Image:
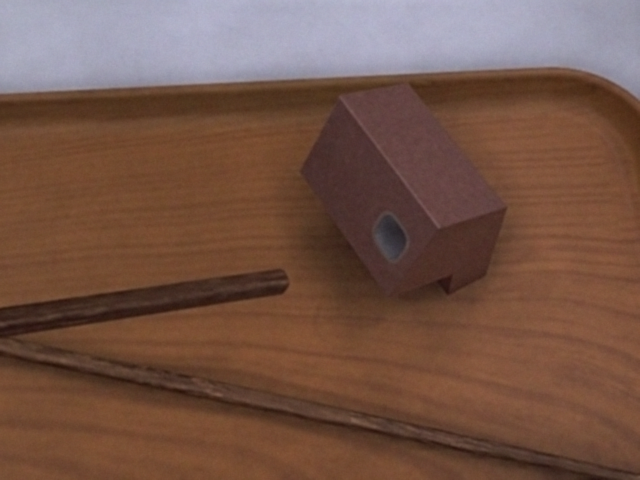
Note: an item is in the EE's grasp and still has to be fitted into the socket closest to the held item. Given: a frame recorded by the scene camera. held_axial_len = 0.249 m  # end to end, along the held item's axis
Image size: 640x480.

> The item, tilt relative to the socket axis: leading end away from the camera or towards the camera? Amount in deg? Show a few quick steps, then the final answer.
If it were straight, the item would be seen about 56° from end-on
It's seen about 58° from end-on
Its back end leans 58 - 56 = 2° away from the camera, so its leading end points towards the camera
So: Towards, 2 deg
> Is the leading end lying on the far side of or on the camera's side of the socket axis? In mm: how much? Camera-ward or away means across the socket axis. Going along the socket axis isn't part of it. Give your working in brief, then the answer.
Leading end at (283, 281), socket at (390, 237)
Gap along the axis ≈ 35.1 mm
Pushed straight in, it lands at (381, 249)
Its miss has a component of 12.3 px away from the camera
Scale that way ≈ 2.31 px/mm
Offset = 12.3 / 2.31 = 5.3 mm
So: Far side, 5.3 mm
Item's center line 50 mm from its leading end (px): (100, 308)
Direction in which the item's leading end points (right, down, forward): [0.82, -0.10, 0.57]
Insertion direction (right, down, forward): [0.77, -0.23, 0.60]
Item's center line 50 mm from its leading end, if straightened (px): (109, 337)
